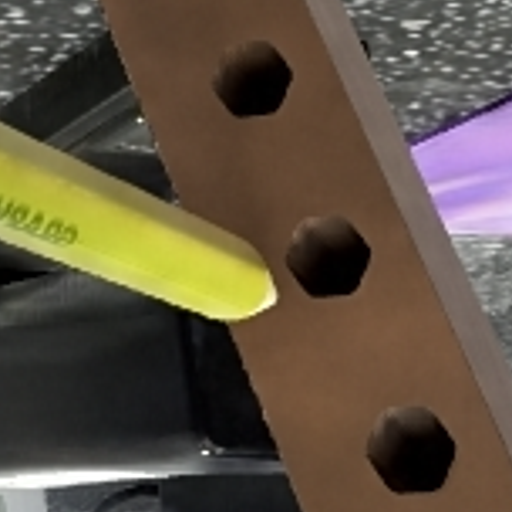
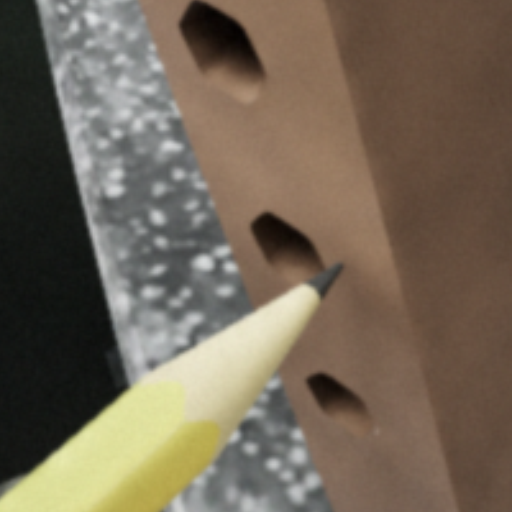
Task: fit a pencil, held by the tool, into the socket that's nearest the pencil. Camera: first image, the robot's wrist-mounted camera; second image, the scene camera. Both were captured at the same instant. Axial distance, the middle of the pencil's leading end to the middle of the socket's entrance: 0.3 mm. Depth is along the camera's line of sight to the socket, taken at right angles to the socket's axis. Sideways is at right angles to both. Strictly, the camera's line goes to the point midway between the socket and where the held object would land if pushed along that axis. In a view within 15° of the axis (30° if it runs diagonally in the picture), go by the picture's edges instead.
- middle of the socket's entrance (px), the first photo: (327, 256)
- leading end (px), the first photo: (276, 298)
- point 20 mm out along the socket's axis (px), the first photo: (281, 209)
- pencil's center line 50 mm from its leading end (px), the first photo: (117, 231)
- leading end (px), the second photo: (340, 264)
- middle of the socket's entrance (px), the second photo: (289, 254)
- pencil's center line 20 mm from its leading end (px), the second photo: (140, 452)
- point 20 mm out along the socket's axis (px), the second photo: (91, 430)
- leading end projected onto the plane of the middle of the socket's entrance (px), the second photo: (343, 262)
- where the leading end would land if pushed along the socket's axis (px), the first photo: (277, 299)
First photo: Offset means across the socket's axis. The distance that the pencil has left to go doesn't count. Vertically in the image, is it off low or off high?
Low
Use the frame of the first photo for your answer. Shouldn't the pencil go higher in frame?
Yes
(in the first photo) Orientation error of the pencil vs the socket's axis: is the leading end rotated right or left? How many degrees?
right, 2°
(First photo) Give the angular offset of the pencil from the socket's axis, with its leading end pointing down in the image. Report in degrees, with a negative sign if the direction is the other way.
-5
